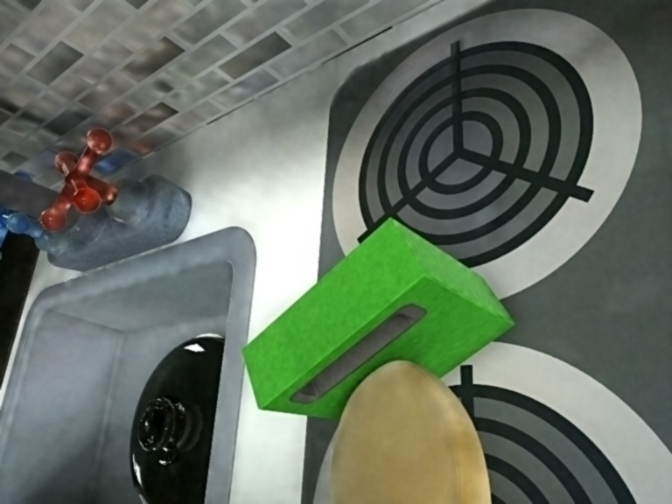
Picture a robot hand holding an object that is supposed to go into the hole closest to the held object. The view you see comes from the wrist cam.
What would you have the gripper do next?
Tilt the object's tail end 9 degrees right and 10 degrees farther from the camera, pivoting on its leading end. Twist it 7 degrees clockwise, as seen from its tail end. Shift the object 3.1 mm left and 11.4 mm closer to the camera. Then push it straight in.
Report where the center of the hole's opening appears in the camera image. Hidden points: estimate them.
(355, 357)
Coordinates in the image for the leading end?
(376, 374)
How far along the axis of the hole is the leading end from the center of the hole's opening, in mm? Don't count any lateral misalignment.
1.4 mm
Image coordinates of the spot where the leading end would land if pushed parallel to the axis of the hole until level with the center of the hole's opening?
(374, 369)
